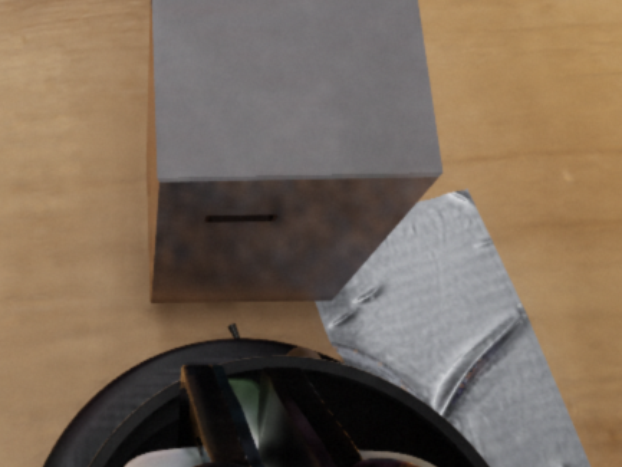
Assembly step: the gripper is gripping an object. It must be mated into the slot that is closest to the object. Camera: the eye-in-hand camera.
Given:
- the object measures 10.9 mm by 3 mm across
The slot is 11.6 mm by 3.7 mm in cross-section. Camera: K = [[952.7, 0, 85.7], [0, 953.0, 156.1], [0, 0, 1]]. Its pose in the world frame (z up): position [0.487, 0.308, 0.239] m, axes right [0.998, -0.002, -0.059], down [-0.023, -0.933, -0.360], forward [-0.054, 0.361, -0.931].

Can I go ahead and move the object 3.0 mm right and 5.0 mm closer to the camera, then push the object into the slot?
No. Swing the object's tail end 8.3° closer to the camera, pivoting on its leading end. Roll it 3.3° counterclockwise, as seen from its tail end. Then make that move, and push it straight in.
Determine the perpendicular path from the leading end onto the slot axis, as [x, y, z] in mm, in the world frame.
[2.4, 0.0, 5.2]
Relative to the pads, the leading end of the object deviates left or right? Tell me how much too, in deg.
Hard to tell from this view: somewhere between 17.0° left and 11.0° right. A closer look or another angle would help.
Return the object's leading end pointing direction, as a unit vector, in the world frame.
[0.01, 0.99, 0.15]
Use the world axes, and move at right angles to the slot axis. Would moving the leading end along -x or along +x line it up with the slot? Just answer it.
+x
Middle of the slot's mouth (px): (240, 218)
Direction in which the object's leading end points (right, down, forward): [0.00, -0.98, 0.22]
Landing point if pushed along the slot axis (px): (225, 227)
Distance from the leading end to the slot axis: 5.8 mm
